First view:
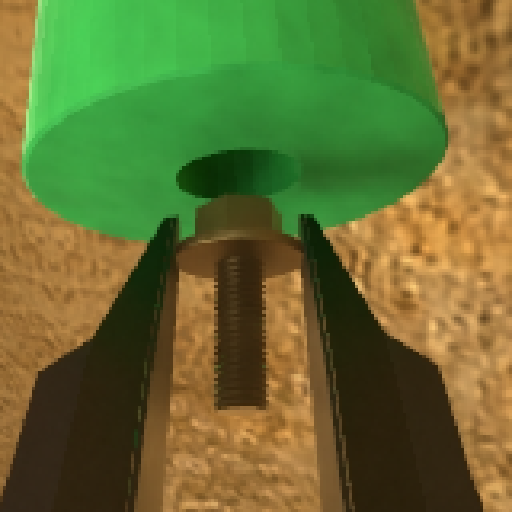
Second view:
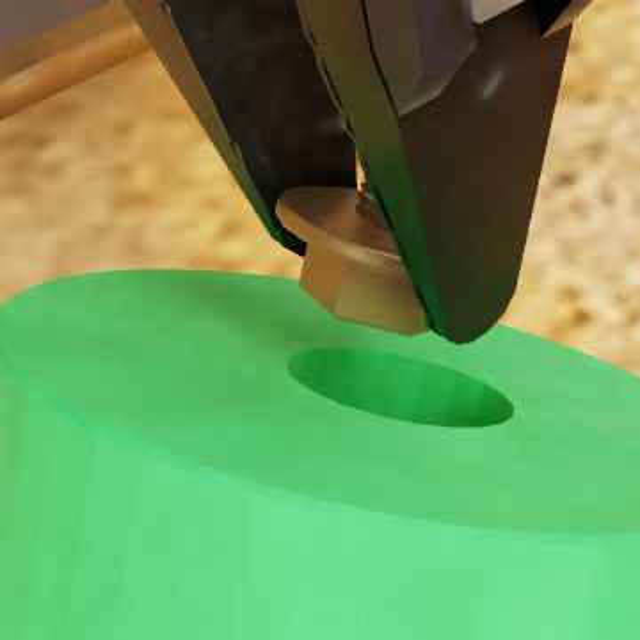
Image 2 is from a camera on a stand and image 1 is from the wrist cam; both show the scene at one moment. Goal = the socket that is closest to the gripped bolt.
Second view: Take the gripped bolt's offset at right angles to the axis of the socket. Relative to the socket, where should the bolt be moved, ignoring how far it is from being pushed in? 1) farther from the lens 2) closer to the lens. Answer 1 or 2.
1
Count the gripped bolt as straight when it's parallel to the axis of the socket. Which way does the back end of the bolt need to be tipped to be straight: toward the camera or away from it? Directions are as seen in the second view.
The back end needs to be tipped away from the camera.
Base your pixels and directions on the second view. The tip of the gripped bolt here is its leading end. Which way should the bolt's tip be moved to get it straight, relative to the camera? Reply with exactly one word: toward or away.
toward
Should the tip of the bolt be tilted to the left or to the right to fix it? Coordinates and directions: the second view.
The tip should be tilted to the right.
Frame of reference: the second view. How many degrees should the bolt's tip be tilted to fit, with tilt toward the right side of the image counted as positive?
2°
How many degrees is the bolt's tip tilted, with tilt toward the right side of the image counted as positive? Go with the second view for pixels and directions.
-2°
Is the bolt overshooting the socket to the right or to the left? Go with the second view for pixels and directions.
left
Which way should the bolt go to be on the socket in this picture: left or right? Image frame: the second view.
right
